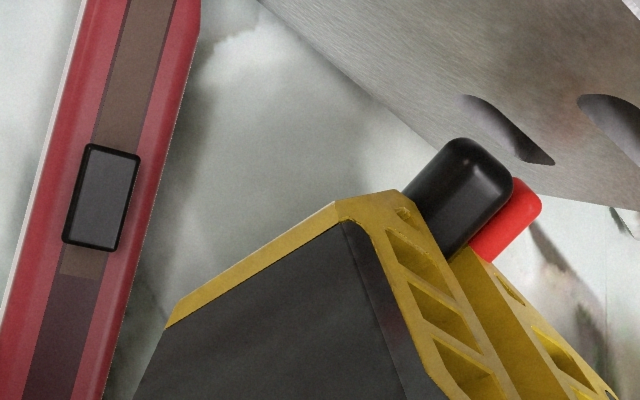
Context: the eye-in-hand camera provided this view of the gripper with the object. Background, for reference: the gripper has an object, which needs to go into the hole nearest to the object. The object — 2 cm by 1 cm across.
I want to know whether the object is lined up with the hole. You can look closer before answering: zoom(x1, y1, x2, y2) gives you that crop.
zoom(380, 70, 630, 320)
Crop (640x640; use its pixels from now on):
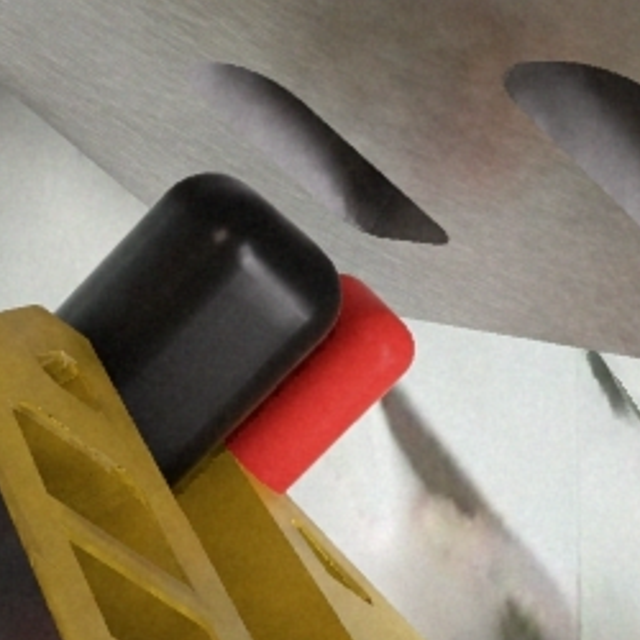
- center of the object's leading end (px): (320, 247)

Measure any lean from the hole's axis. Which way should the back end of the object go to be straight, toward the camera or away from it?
Toward the camera, by 19°.

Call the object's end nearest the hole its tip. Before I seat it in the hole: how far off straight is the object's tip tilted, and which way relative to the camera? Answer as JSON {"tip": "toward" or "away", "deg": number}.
{"tip": "toward", "deg": 19}
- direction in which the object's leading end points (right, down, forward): [0.65, -0.72, -0.23]

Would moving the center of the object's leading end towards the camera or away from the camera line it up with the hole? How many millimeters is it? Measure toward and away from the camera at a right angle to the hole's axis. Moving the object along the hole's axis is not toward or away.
away, 0.5 mm
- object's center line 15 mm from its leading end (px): (164, 408)

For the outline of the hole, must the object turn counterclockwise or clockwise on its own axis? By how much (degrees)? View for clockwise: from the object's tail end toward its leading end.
counterclockwise, 1 degree
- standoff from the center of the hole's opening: 5.4 mm

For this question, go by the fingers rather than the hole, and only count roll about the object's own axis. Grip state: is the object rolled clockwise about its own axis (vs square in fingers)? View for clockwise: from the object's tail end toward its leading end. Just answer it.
no

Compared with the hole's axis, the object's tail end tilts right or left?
left

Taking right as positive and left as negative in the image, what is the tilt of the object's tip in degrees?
13°
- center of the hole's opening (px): (312, 155)

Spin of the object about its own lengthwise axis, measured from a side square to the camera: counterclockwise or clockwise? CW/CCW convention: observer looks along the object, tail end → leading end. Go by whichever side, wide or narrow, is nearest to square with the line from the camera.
clockwise
